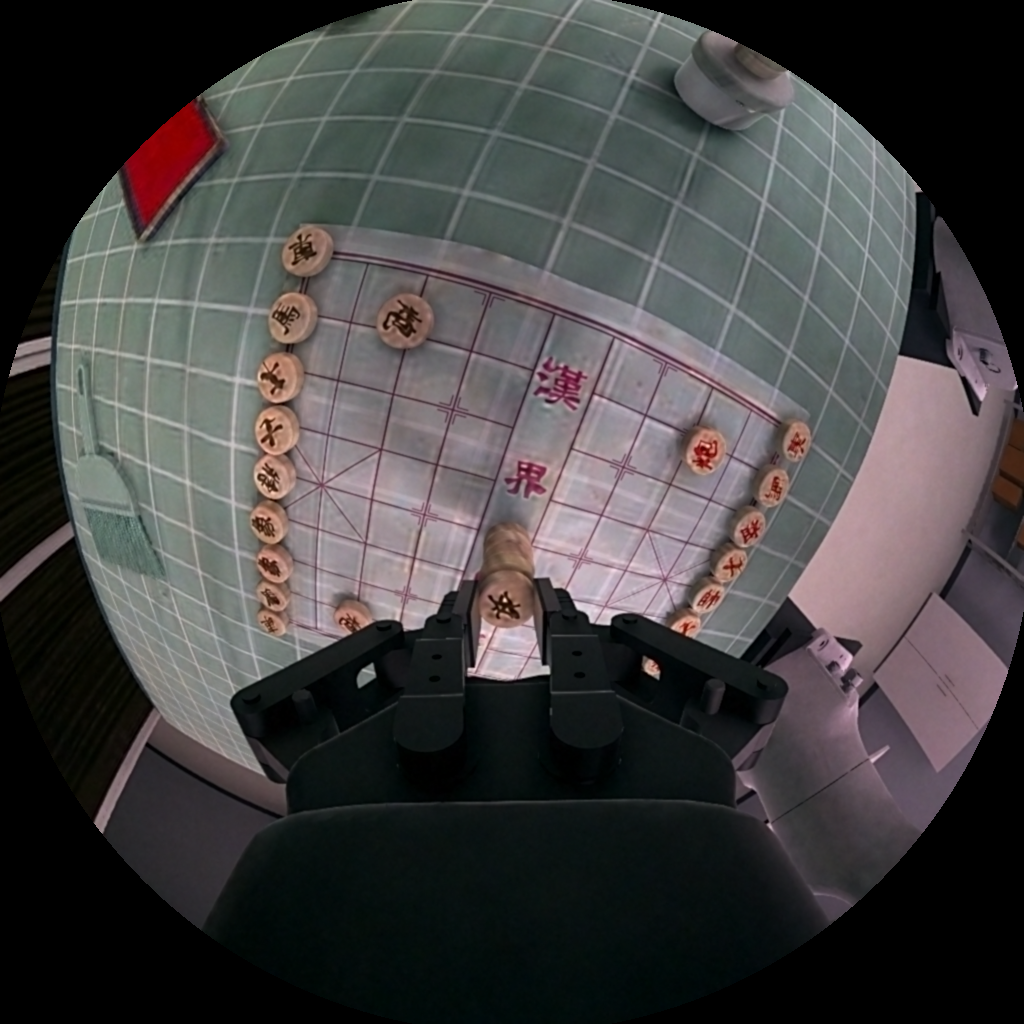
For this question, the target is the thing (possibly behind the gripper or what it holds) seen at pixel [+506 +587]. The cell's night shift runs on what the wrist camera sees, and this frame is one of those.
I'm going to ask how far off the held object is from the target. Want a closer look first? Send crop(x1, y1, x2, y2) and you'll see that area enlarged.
crop(460, 550, 560, 650)
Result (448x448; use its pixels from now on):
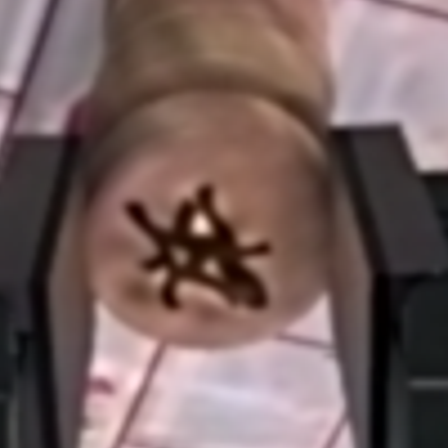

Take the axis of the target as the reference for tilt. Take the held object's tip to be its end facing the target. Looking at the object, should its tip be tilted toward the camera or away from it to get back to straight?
toward

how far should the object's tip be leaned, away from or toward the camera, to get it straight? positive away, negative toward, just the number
-8°

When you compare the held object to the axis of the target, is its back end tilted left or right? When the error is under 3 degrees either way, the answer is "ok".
ok

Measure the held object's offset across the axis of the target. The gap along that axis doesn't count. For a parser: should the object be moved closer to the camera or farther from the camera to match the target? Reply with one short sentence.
It should be moved closer to the camera.
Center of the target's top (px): (208, 165)
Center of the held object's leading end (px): (209, 196)
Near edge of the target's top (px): (206, 62)
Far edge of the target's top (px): (210, 260)
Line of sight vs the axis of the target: 38 degrees
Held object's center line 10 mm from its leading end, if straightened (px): (210, 263)
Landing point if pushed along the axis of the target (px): (208, 183)
